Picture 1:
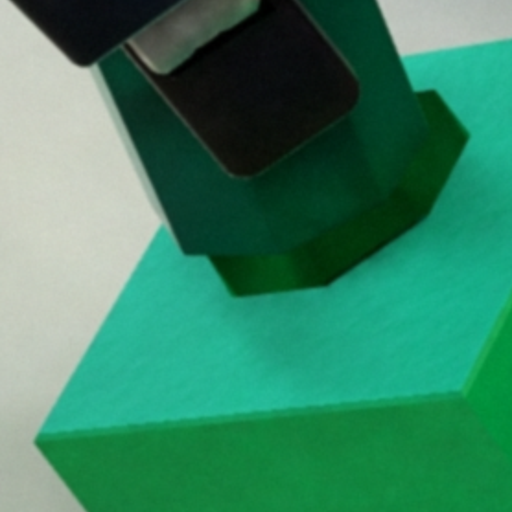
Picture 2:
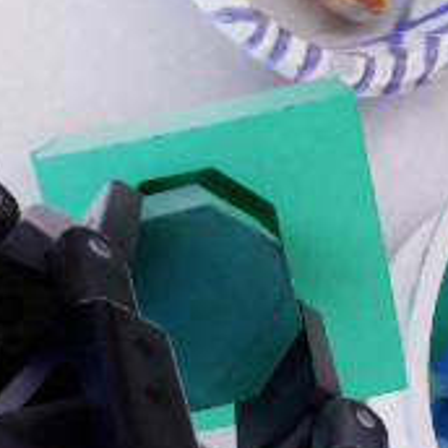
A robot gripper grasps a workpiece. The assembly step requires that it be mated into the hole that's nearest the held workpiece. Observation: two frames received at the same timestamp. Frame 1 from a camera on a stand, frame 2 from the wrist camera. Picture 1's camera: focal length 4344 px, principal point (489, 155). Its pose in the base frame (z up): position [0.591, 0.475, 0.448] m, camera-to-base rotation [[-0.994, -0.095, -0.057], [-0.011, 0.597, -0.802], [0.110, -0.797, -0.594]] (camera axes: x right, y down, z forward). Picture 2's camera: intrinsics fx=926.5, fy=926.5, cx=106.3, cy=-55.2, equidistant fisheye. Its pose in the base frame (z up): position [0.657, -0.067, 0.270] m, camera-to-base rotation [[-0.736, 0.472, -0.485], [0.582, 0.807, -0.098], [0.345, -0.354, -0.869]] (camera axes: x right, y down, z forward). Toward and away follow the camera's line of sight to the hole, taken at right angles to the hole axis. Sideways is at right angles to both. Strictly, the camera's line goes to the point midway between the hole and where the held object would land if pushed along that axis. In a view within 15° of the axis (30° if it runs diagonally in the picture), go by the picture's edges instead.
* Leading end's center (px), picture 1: (291, 171)
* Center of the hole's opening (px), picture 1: (335, 192)
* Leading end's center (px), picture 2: (180, 274)
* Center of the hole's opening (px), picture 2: (195, 257)
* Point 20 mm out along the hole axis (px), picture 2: (190, 285)
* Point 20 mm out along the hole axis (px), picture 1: (265, 90)
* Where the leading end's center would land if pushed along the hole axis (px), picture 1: (312, 202)
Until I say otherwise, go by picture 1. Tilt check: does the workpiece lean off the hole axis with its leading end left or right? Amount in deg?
Left, 9.7°
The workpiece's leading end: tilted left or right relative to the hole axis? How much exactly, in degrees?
Left, 9.7°
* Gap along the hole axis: 6.1 mm
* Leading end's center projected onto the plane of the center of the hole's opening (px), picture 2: (181, 266)
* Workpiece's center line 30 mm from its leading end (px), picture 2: (189, 303)
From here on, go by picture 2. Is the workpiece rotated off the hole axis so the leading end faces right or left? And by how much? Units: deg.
Left, 5.6°
